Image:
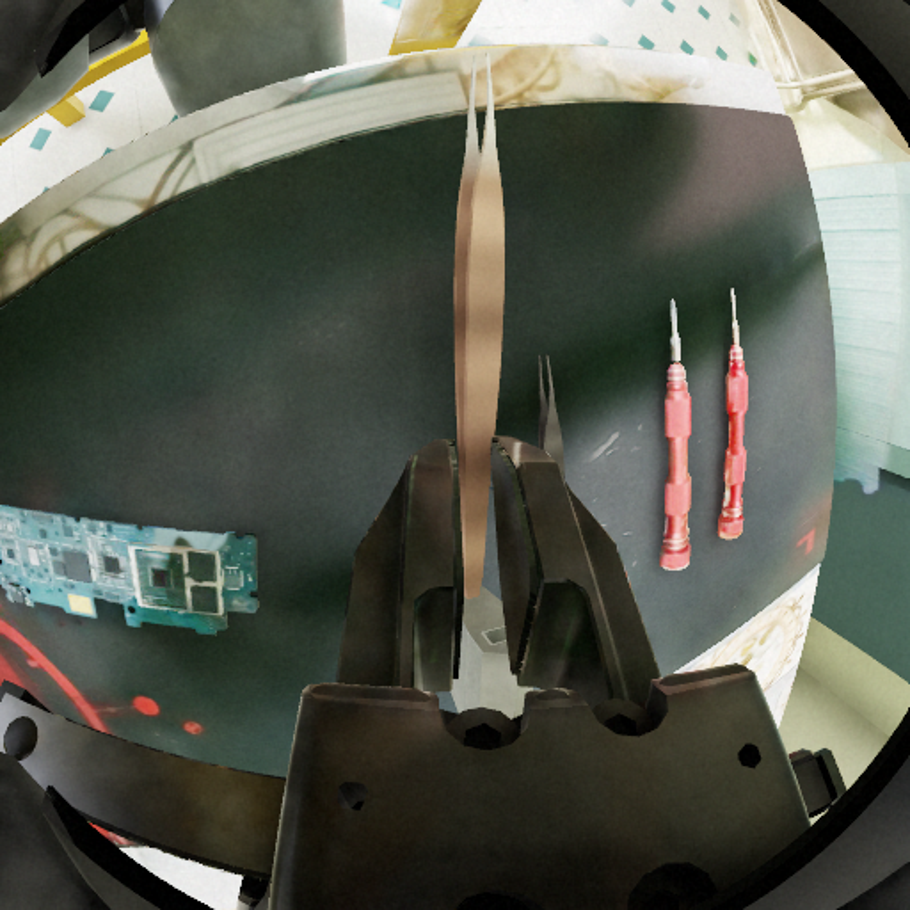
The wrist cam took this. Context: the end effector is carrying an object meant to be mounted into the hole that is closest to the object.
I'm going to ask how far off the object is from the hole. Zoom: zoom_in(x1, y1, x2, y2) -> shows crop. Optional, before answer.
zoom_in(350, 470, 570, 690)
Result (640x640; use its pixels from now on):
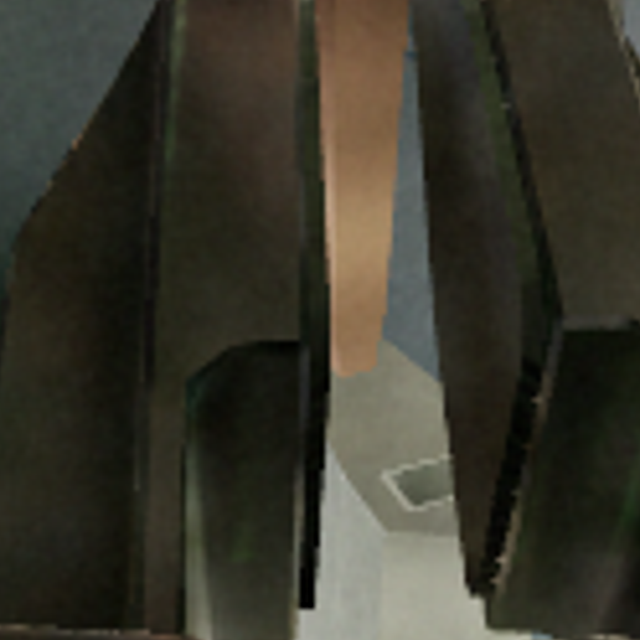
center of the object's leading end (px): (350, 367)
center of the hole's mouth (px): (445, 478)
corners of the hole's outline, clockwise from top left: (387, 474), (475, 450), (503, 481), (413, 507)
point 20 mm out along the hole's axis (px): (458, 291)
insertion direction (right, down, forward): [-0.01, 0.96, 0.27]
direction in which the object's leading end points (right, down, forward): [-0.01, 0.97, 0.26]
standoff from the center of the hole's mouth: 9.2 mm
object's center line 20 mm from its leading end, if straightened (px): (355, 169)
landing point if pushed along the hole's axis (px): (348, 448)
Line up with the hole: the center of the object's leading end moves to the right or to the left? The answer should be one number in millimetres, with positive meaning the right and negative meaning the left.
9.1
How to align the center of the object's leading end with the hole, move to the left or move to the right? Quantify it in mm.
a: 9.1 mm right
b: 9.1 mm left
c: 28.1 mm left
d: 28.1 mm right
a
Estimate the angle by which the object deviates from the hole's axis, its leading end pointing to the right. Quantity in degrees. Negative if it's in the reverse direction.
0
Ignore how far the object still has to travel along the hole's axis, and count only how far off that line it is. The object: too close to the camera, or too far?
Too far
